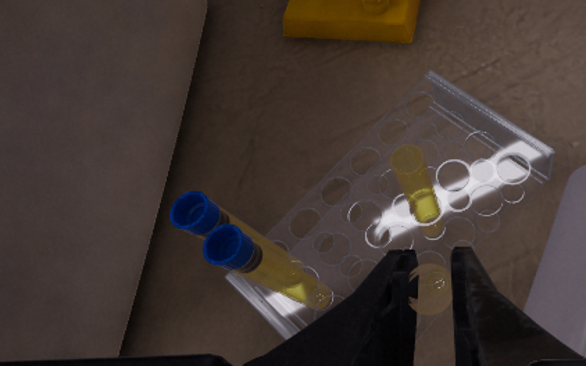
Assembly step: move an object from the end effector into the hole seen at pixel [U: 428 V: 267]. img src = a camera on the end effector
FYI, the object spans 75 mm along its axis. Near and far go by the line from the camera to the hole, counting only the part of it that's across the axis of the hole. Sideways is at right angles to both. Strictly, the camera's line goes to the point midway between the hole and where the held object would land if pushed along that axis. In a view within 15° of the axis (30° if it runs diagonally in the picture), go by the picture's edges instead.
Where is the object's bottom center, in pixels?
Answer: [438, 282]

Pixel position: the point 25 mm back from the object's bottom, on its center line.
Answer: [436, 283]

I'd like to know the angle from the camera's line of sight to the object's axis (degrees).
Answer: 2

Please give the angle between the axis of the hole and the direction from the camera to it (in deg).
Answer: 17

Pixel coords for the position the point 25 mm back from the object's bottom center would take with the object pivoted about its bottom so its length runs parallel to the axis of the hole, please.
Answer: [430, 263]

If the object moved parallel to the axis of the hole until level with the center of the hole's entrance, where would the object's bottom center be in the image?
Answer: [442, 289]

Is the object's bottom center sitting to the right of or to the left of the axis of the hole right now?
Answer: right

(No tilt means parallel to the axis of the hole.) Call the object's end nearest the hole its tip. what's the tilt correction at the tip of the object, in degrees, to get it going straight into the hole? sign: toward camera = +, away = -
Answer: +16°

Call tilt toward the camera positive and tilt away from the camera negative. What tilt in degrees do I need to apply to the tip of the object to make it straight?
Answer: +16°

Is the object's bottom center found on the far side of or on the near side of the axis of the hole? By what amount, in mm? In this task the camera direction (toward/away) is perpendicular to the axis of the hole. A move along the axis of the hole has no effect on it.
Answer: 10 mm to the near side

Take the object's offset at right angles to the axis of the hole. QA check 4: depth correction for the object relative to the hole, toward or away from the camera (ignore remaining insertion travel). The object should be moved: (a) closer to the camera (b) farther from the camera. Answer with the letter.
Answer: b
